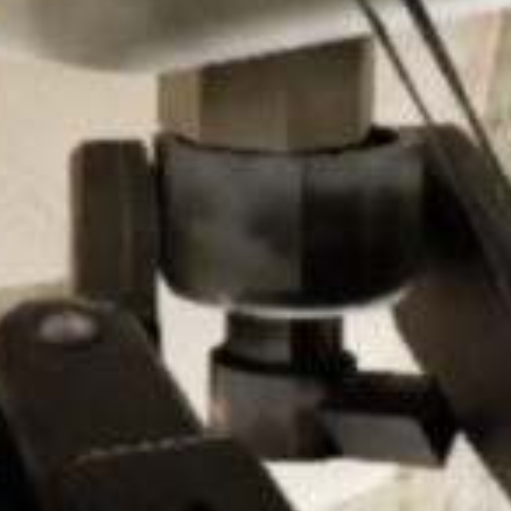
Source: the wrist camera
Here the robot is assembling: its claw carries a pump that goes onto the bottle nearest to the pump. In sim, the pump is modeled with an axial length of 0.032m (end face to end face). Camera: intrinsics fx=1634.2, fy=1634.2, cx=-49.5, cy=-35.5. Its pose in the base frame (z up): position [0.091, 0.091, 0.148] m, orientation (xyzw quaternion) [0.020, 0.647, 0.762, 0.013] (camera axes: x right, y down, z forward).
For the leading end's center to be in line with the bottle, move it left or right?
left
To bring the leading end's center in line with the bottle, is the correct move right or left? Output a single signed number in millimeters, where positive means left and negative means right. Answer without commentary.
+1.9
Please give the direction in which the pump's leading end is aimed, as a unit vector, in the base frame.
[-0.01, 0.09, -1.00]
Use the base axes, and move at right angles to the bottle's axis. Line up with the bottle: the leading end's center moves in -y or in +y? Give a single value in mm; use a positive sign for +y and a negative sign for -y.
-5.1
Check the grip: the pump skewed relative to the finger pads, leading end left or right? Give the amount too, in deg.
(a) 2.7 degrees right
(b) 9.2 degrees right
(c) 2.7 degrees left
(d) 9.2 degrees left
a
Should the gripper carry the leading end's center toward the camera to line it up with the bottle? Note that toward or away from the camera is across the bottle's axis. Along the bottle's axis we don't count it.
yes
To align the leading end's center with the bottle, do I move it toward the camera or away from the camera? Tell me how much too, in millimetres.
toward, 5.5 mm
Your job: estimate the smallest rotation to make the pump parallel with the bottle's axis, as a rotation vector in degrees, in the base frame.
[-5, 0, 0]
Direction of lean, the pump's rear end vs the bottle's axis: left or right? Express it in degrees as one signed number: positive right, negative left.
+0.3
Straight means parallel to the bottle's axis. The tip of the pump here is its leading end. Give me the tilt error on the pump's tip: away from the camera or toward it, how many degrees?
Away from the camera, 5.1°
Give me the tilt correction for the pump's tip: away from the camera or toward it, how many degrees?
Toward the camera, 5.1°
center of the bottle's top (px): [265, 123]
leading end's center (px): [285, 130]
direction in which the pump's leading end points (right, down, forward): [0.00, -1.00, -0.08]
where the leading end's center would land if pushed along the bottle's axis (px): [285, 109]
